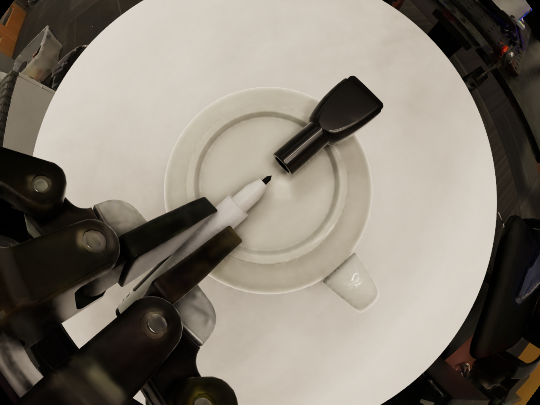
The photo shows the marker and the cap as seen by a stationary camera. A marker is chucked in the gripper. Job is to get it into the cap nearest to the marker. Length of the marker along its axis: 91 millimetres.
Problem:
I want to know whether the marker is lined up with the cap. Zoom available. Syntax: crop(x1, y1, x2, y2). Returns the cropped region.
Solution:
crop(210, 140, 310, 240)
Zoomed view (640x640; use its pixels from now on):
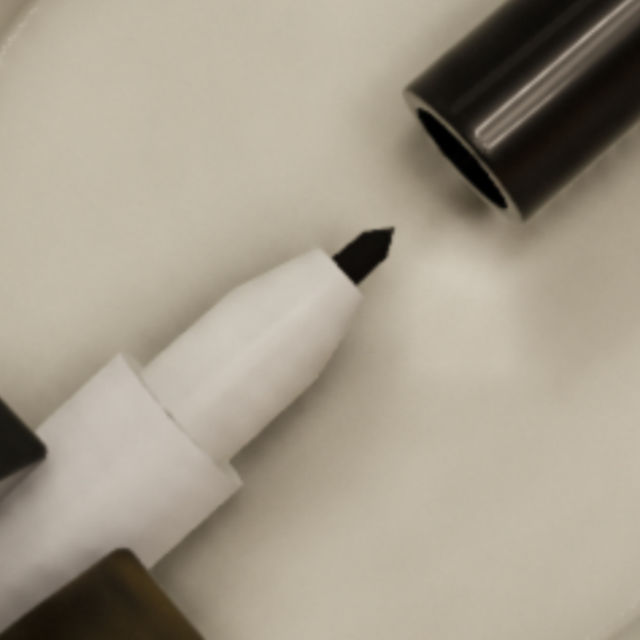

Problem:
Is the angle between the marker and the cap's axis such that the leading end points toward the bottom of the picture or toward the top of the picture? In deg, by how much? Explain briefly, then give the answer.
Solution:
Leading end at (395, 226)
20 mm back along its center line: (129, 465)
If it were straight, that would be at (129, 464)
The difference has a component of 0.3 px toward the bottom of the picture
At about 17.82 px/mm, that's 0.3 / 17.82 = 0.0 mm
Its rear end leans asin(0.0 / 20) = 0° that way
=> 0°

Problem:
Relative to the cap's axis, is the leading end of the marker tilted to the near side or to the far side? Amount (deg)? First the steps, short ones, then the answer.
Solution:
Leading end at (395, 226)
20 mm back along its center line: (129, 465)
If it were straight, that would be at (129, 464)
The difference has a component of 0.9 px to the near side
At about 2.78 px/mm, that's 0.9 / 2.78 = 0.3 mm
Its rear end leans asin(0.3 / 20) = 1° that way, so its leading end points to the far side
=> 1° to the far side
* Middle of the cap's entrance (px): (461, 158)
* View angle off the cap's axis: 81°
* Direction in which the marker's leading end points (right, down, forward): [0.74, -0.67, 0.02]
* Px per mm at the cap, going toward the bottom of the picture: 18.2
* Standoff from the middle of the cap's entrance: 5.1 mm
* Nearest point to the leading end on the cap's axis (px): (392, 219)
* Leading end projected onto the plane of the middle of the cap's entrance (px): (462, 167)
